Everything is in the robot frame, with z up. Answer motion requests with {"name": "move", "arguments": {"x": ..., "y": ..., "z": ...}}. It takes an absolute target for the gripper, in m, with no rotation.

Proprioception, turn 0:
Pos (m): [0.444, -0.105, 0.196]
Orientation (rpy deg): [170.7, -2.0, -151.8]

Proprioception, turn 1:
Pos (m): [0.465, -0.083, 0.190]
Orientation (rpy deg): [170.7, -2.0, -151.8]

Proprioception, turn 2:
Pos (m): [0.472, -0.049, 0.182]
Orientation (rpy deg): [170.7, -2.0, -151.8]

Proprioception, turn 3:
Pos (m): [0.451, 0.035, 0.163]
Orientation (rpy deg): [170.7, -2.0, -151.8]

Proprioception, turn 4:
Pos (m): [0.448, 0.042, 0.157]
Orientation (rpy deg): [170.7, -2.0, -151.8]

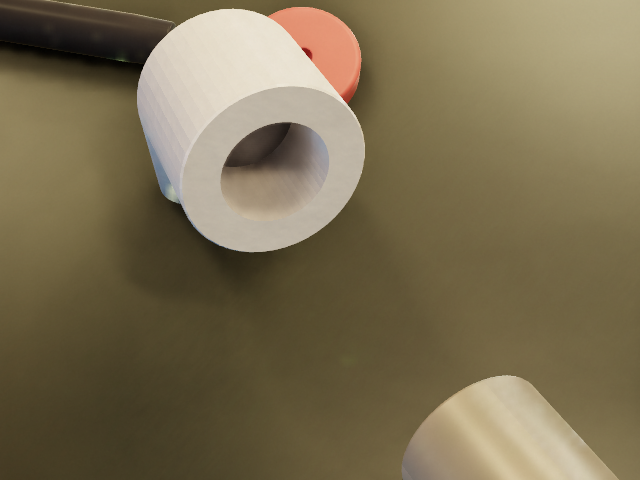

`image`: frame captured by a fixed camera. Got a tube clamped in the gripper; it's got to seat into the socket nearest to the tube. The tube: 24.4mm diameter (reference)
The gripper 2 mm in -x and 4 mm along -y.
{"name": "move", "arguments": {"x": 0.446, "y": 0.038, "z": 0.157}}
